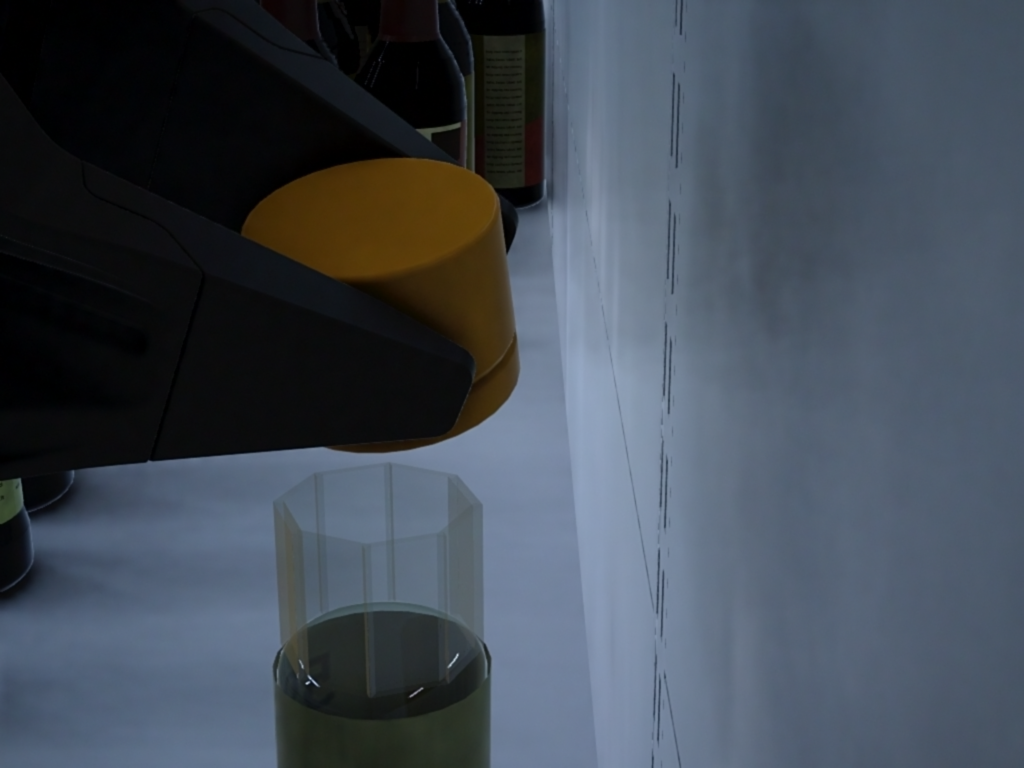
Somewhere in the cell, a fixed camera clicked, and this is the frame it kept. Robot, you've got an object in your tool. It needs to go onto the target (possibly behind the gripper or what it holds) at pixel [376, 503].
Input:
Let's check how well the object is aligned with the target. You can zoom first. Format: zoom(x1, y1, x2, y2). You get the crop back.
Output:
zoom(90, 70, 600, 580)
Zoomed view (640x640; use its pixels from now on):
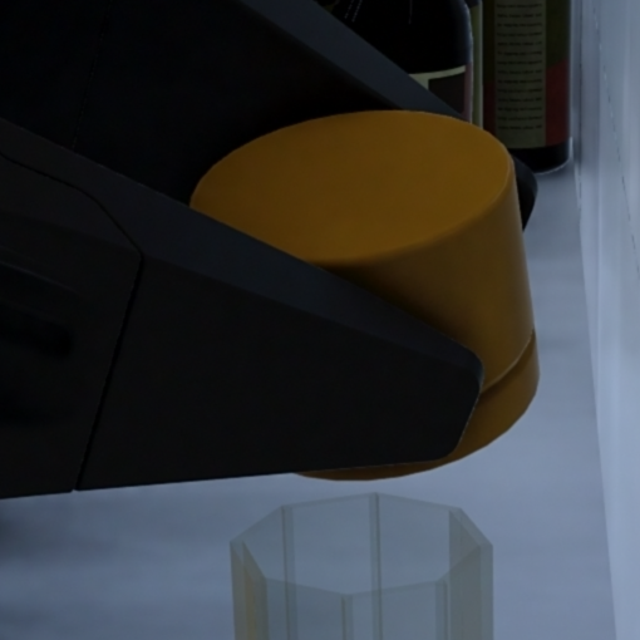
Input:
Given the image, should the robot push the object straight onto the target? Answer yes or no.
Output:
No. Tilt the object's rear end 7° right and 12° away from the camera, pivoting on its lower end. Shift the object 3.0 mm left. Then push it straight on.
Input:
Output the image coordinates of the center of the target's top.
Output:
(359, 543)
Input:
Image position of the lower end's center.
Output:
(383, 392)
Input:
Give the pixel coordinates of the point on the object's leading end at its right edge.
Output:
(542, 371)
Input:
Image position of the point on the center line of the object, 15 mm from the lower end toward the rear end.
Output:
(362, 270)
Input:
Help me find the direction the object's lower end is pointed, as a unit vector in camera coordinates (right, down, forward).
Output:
[0.10, 0.84, 0.54]
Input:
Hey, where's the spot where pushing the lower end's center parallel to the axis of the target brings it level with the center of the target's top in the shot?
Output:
(387, 541)
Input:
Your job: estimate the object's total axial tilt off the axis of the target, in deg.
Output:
14
